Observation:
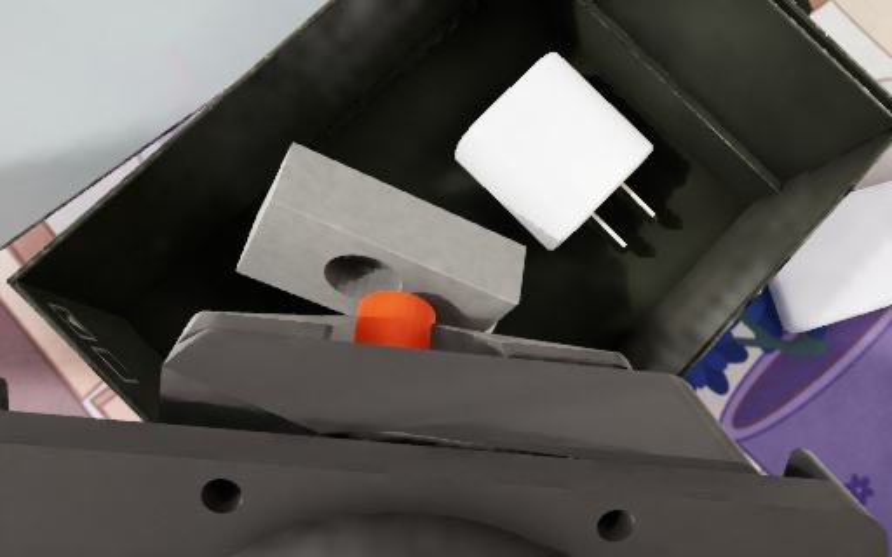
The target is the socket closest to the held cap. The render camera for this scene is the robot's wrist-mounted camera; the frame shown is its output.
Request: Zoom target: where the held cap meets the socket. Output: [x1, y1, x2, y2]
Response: [230, 160, 500, 430]
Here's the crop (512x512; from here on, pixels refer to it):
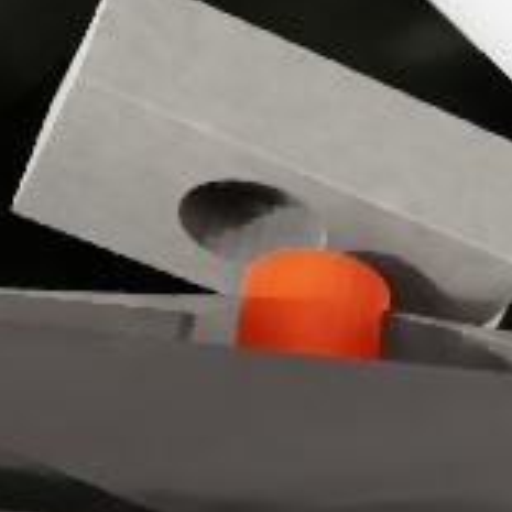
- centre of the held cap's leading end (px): [316, 290]
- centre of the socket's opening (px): [252, 226]
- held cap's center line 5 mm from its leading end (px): [310, 323]
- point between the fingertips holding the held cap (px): [303, 353]
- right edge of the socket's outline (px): [327, 245]
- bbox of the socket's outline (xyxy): [178, 179, 327, 269]
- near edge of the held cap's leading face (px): [328, 250]
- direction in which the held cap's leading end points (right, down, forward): [0.10, -0.81, 0.57]
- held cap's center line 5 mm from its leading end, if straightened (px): [308, 323]
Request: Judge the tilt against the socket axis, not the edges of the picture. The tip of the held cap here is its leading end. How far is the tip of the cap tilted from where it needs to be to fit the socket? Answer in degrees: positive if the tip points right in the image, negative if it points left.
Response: -3°
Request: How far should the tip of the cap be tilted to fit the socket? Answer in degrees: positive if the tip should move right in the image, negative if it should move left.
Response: +3°
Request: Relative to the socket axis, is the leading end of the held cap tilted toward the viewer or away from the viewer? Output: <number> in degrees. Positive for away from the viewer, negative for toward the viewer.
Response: 1
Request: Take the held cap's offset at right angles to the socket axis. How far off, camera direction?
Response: 2.0 mm too far from the camera.
